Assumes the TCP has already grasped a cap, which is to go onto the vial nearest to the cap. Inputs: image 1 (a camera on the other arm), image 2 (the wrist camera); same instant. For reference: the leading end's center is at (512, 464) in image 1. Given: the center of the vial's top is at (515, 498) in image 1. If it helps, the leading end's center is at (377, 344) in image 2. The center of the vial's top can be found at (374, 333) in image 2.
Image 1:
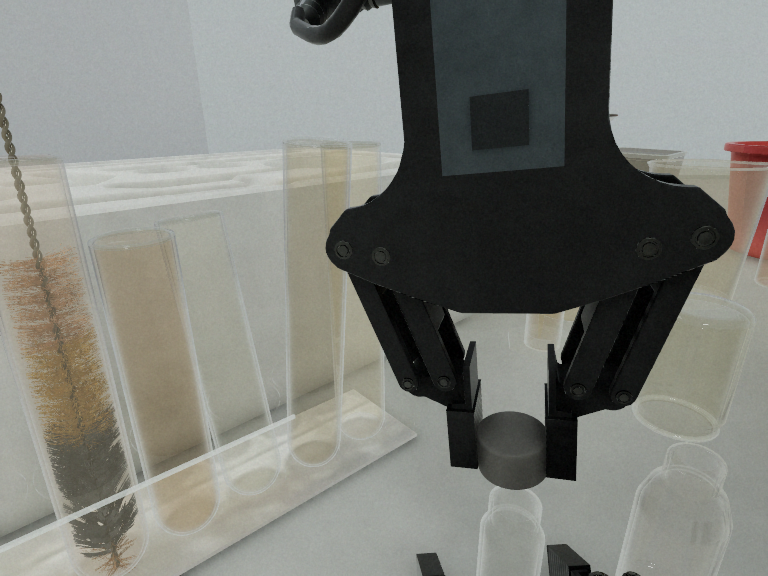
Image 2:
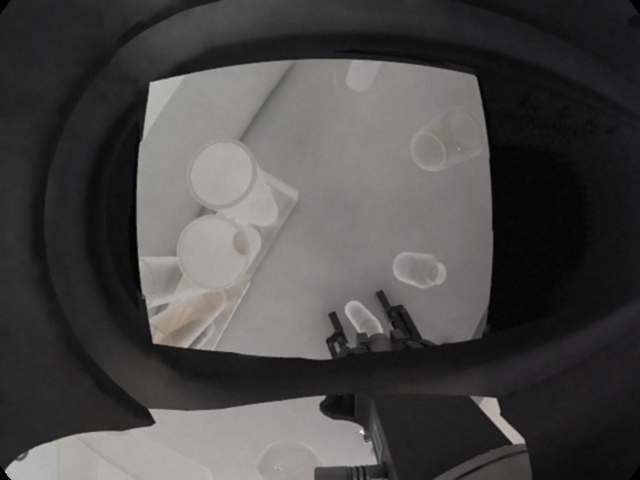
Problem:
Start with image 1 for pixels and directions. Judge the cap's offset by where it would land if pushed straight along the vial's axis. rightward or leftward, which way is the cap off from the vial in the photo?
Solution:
leftward
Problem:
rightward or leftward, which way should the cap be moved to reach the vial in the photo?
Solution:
rightward
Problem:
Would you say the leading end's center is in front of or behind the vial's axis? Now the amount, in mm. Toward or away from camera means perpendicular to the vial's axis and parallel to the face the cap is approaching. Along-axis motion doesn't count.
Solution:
in front, 3.5 mm
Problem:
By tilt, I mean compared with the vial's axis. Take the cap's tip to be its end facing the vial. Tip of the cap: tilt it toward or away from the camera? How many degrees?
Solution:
Toward, 3°
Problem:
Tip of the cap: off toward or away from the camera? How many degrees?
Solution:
Away, 3°
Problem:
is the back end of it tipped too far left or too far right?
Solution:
left
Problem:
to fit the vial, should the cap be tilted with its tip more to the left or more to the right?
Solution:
left
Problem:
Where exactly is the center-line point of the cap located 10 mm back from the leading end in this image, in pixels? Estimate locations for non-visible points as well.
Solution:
(511, 437)
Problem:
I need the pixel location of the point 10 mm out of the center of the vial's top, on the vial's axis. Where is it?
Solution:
(518, 473)
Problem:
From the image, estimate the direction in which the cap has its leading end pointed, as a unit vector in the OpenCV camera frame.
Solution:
[0.12, 0.92, 0.36]
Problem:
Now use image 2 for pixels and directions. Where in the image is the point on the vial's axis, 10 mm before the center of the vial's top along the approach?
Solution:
(377, 337)
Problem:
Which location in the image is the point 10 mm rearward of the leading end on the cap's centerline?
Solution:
(380, 349)
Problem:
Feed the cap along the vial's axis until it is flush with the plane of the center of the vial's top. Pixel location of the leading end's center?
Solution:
(371, 337)
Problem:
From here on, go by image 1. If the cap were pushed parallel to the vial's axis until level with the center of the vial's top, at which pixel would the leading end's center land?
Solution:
(508, 505)
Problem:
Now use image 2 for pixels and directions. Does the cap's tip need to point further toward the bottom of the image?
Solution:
Yes
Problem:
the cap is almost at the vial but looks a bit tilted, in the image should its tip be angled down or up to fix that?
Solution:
its tip should be angled down.
